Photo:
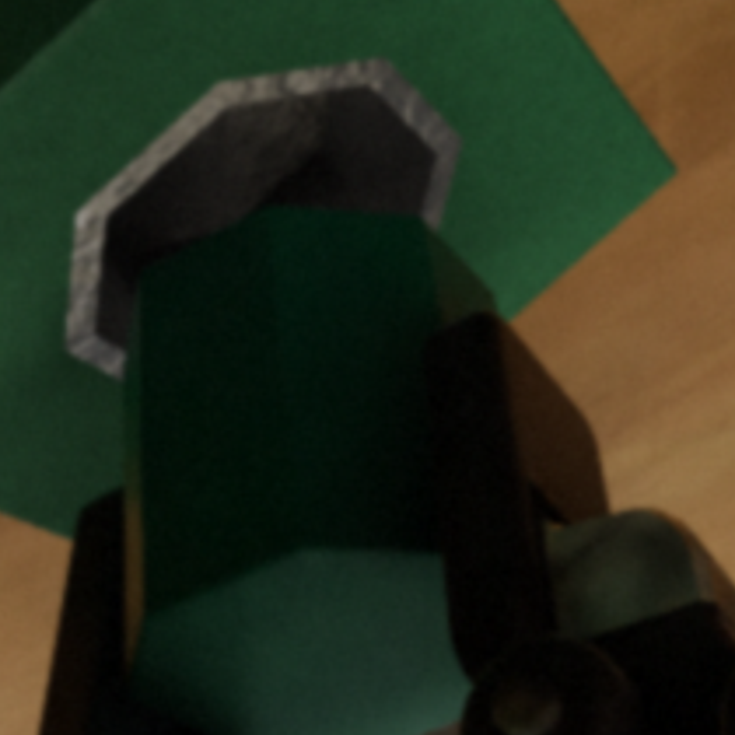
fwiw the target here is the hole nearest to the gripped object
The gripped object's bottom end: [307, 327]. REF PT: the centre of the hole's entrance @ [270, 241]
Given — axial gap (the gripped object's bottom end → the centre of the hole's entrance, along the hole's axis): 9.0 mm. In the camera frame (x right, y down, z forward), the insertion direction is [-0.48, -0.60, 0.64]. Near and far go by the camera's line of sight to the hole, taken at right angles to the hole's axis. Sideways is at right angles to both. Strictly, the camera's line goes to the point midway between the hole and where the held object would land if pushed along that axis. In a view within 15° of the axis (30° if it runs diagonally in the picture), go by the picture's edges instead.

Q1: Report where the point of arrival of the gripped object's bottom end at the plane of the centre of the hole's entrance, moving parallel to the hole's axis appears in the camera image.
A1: [270, 272]
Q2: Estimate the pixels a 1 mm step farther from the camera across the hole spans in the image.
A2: 5.9
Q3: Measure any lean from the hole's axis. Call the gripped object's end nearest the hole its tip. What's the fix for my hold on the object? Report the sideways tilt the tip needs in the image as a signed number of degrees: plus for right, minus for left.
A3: -21°
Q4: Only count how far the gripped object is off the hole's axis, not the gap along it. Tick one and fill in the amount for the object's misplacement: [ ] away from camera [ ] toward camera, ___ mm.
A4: Away from camera, 4.4 mm
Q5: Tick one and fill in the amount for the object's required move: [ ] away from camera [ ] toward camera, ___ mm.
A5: Toward camera, 4.4 mm
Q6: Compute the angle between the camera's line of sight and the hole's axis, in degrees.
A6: 50
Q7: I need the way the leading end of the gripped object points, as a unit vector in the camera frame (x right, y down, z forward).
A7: [-0.12, -0.70, 0.70]
